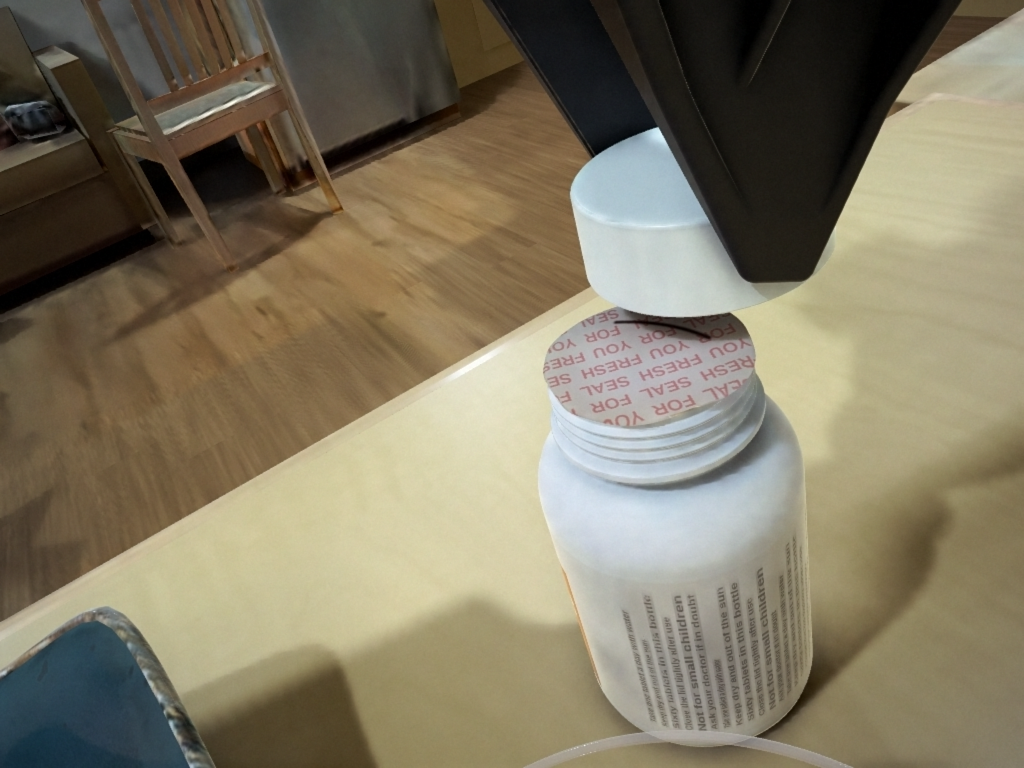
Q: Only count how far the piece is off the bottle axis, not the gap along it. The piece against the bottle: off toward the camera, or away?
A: away
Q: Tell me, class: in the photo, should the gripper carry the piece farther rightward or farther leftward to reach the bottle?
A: It should carry it farther leftward.
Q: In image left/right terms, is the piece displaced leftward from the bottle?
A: No
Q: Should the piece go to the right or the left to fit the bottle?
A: It should go to the left.
